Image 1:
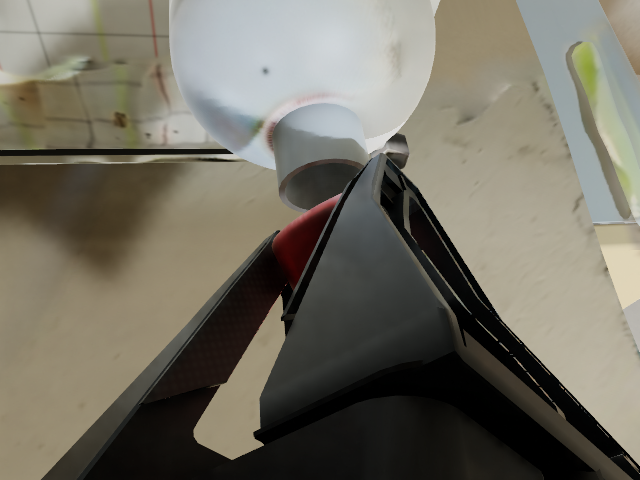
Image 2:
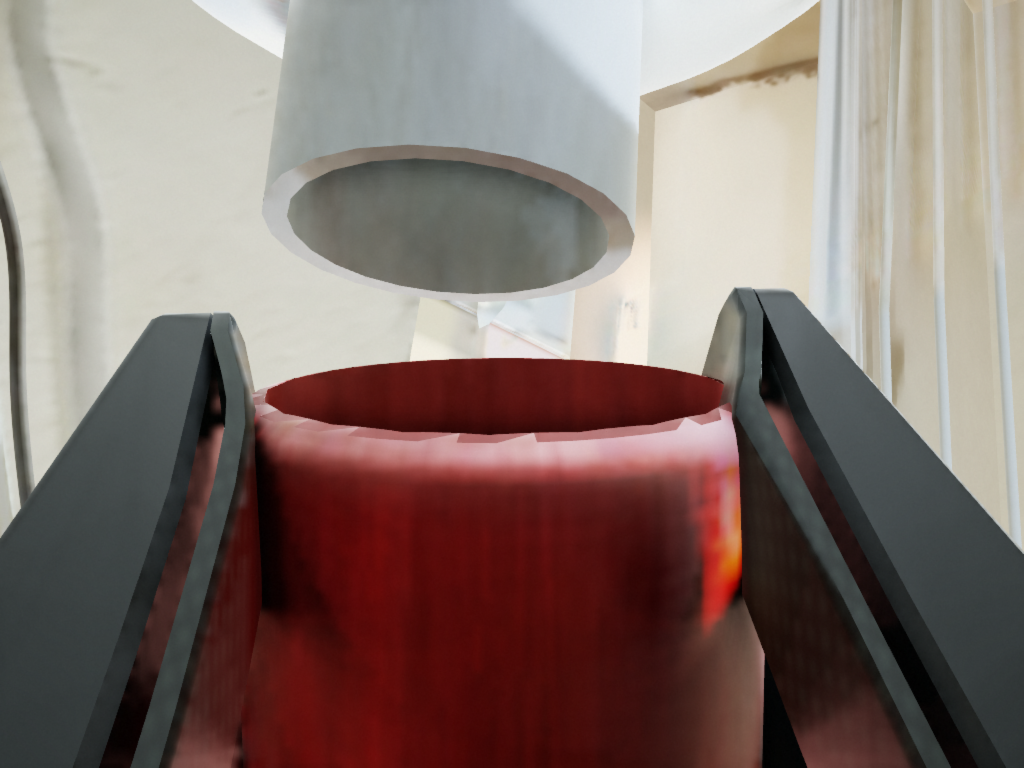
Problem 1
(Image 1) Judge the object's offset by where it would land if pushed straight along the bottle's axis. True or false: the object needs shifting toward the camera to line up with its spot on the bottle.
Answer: False

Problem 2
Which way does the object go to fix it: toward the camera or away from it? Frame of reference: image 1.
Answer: Away from the camera, 7.2 mm.

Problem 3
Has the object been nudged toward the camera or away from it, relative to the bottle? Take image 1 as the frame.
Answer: Toward it

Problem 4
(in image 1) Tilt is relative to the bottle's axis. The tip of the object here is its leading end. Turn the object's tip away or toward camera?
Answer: away

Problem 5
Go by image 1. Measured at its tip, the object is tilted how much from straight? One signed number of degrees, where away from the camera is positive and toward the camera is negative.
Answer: -19°

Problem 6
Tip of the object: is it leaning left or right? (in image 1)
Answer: Left.

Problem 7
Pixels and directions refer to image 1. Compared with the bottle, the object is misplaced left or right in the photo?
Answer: Left
